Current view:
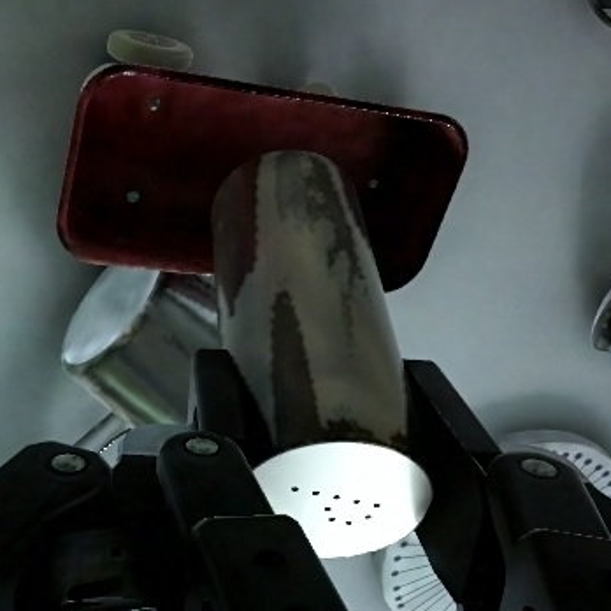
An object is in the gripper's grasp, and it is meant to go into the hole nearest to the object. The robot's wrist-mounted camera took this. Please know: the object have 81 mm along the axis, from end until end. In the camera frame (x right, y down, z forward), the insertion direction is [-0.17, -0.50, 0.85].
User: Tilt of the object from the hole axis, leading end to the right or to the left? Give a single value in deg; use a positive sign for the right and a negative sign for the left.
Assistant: 12
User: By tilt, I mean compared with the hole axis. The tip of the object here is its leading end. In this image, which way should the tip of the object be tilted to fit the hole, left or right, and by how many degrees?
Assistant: Left, 12 degrees
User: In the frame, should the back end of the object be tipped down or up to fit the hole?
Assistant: up
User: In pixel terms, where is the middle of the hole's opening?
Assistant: (267, 191)
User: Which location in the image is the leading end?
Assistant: (283, 211)
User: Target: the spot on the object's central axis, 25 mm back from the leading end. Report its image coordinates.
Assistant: (294, 281)
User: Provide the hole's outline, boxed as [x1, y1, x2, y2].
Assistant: [58, 68, 473, 291]
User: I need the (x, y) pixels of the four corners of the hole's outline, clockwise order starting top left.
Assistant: (93, 68), (473, 128), (408, 291), (58, 254)
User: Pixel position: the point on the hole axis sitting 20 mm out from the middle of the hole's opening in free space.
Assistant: (296, 224)
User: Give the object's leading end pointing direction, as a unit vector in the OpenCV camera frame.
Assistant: [0.05, -0.68, 0.73]
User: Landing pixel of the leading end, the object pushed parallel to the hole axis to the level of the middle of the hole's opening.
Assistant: (265, 191)
